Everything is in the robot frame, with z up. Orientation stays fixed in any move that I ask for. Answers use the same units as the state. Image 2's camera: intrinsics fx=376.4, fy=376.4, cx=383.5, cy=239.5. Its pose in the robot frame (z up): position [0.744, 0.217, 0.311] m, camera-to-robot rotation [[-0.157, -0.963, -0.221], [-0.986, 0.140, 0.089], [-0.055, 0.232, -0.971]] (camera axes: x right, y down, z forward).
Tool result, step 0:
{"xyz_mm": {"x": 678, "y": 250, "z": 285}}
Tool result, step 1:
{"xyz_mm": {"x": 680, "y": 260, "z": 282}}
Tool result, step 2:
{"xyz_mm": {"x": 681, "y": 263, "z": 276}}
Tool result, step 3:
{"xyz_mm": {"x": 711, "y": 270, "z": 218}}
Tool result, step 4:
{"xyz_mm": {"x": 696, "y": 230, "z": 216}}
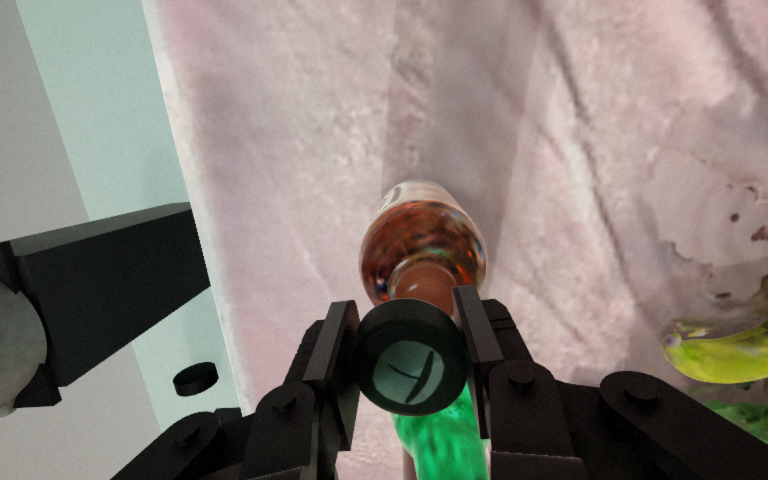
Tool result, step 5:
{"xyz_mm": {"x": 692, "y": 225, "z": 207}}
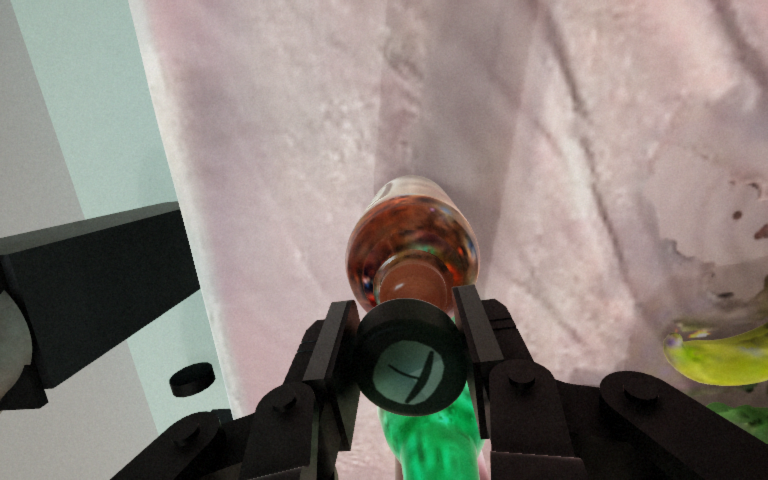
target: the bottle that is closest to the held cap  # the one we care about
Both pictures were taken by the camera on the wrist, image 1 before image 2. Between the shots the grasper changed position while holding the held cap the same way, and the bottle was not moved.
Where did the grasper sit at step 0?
{"x": 678, "y": 250, "z": 285}
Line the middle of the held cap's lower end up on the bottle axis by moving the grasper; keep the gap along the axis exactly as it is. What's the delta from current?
{"x": 0, "y": -2, "z": 0}
